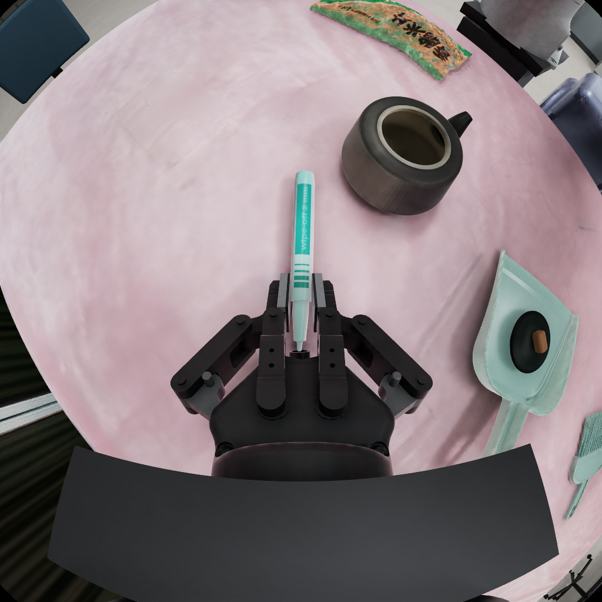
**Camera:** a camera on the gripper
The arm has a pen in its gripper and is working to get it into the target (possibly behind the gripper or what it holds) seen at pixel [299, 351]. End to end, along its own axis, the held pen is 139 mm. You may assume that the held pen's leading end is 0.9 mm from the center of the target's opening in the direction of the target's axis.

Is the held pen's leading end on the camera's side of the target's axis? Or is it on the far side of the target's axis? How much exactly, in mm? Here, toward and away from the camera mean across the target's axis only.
Can't tell exactly from this view: probably between 12 mm to the camera's side and 11 mm to the far side. I'd look again from closer, or from another side.
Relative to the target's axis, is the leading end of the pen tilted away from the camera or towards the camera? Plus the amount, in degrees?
Towards, 1°
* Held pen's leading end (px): (299, 351)
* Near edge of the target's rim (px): (299, 352)
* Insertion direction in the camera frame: [0.04, 1.00, -0.04]
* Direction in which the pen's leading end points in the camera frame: [-0.03, 1.00, -0.05]
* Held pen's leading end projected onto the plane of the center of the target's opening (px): (299, 352)
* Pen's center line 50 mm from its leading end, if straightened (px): (296, 283)
